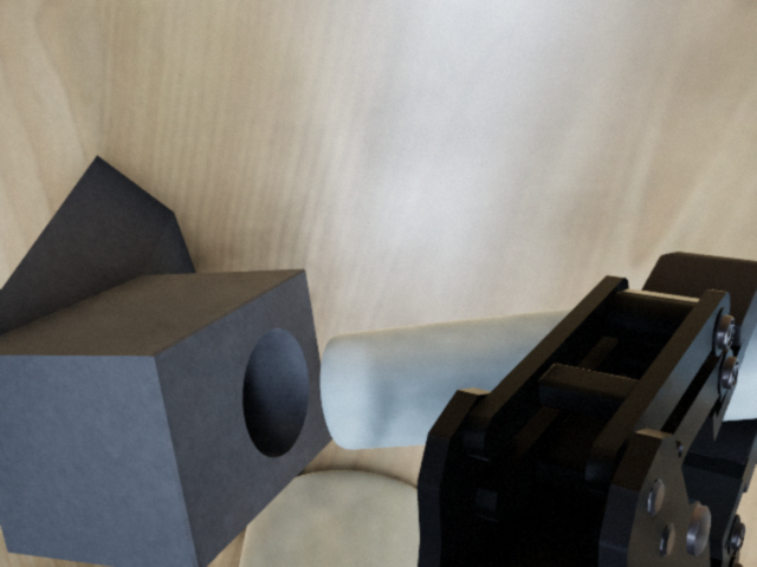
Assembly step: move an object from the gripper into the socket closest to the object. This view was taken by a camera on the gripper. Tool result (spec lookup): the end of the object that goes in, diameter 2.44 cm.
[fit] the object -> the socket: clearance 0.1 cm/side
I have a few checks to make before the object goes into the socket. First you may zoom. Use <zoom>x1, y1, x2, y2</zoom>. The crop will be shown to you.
<zoom>160, 227, 500, 567</zoom>
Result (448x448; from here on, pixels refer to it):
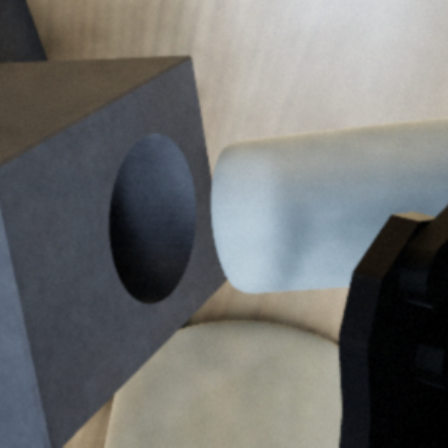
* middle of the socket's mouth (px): (155, 218)
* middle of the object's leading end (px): (234, 217)
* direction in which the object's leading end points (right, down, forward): [-0.95, 0.12, 0.28]
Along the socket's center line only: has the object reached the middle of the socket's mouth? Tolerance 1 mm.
no
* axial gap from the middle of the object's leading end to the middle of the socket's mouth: 9.7 mm
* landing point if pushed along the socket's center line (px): (182, 216)
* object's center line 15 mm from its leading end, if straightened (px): (321, 219)
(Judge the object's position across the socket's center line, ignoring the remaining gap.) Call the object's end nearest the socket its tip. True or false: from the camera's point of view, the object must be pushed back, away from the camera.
False
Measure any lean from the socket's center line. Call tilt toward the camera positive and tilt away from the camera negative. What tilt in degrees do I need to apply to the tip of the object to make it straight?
-7°
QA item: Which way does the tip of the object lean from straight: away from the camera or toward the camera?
The tip leans 7° toward the camera.
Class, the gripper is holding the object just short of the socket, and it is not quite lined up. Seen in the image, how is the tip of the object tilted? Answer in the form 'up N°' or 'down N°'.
down 6°
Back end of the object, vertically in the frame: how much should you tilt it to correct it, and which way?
6°, down
